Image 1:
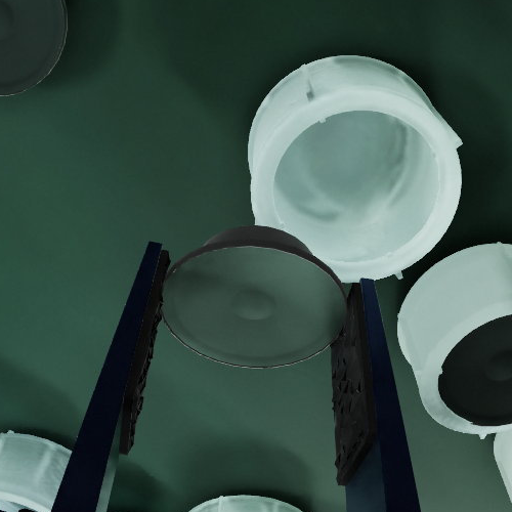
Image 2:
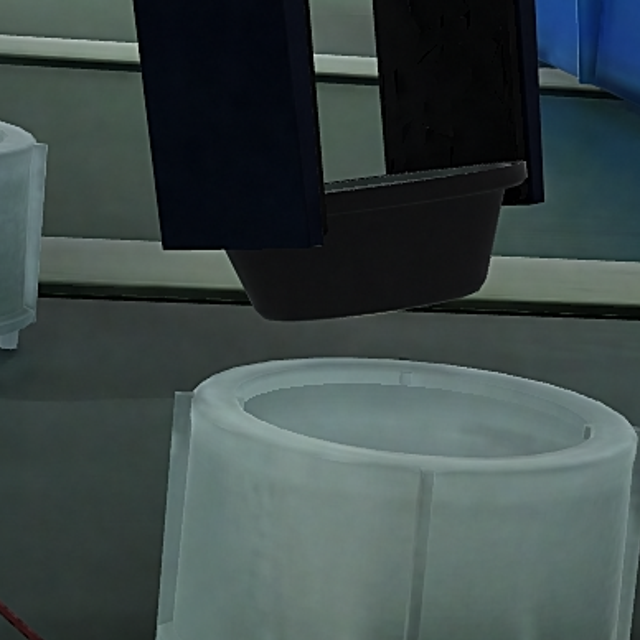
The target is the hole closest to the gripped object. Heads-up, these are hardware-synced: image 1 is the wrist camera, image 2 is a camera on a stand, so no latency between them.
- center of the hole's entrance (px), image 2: (415, 409)
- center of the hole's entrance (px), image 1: (358, 192)
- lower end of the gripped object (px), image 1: (256, 264)
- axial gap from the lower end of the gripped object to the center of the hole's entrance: 6 mm
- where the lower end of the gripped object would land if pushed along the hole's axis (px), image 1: (257, 254)
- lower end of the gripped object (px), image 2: (373, 311)
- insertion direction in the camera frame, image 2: [-0.10, 0.97, 0.22]
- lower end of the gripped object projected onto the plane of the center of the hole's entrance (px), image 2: (369, 350)
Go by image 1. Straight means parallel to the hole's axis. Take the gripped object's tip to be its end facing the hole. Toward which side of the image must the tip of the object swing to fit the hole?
Left
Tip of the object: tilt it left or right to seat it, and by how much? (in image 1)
Left by 3°
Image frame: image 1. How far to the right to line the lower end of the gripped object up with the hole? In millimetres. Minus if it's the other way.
32
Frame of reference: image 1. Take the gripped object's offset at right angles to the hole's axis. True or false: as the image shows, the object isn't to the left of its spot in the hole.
False
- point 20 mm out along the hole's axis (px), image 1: (367, 222)
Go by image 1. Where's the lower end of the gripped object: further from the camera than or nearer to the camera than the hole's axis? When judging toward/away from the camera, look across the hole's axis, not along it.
further
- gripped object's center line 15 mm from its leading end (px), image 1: (253, 301)
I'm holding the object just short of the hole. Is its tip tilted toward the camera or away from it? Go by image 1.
Toward the camera.
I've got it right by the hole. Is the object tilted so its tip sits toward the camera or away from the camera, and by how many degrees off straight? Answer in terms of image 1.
Tip toward the camera, 15°
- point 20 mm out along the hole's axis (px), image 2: (428, 270)
